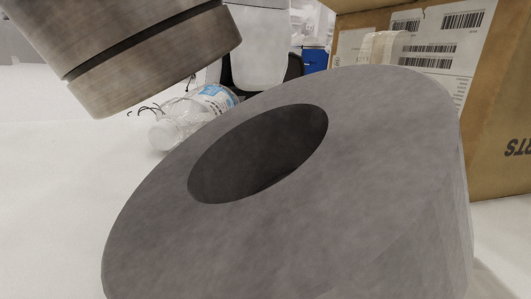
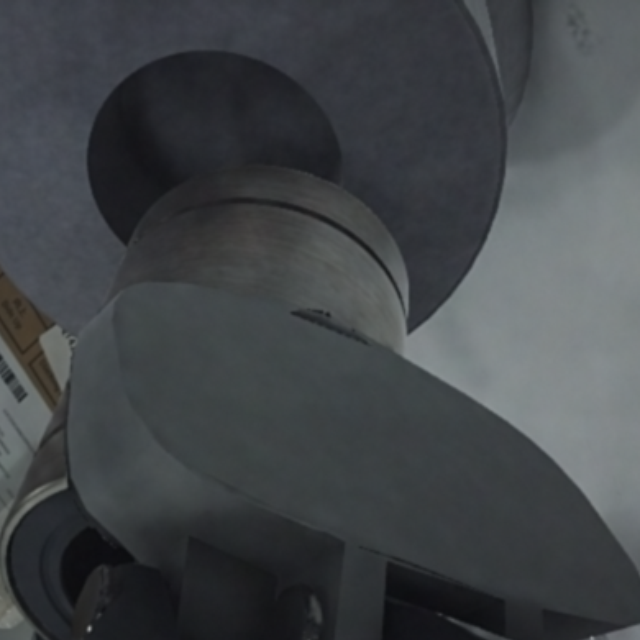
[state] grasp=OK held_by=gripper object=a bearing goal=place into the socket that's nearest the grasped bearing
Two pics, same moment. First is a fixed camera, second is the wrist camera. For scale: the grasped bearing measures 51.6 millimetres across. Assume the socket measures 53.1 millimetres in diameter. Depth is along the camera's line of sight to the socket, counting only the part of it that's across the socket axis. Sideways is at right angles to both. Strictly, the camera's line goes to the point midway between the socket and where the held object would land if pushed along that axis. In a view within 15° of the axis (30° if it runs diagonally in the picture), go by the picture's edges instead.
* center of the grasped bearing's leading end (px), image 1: (172, 77)
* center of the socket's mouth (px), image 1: (253, 145)
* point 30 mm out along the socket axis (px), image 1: (206, 65)
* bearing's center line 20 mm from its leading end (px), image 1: (132, 14)
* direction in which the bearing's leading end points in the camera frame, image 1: [0.41, 0.79, 0.44]
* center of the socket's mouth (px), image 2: (212, 178)
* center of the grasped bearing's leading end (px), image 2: (262, 291)
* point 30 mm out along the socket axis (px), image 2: (186, 258)
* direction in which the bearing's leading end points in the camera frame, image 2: [0.22, -0.66, 0.72]
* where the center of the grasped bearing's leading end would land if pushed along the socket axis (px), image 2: (280, 204)
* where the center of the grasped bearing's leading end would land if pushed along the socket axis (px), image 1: (221, 151)

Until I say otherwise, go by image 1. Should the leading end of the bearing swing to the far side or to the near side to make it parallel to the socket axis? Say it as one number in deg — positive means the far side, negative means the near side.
0

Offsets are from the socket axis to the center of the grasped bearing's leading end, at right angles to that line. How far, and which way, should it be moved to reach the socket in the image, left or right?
11 mm right

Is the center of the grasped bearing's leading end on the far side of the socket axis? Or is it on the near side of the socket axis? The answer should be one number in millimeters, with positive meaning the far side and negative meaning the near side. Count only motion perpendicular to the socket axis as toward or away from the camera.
10

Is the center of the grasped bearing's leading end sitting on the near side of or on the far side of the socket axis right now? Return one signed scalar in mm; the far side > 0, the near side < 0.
10
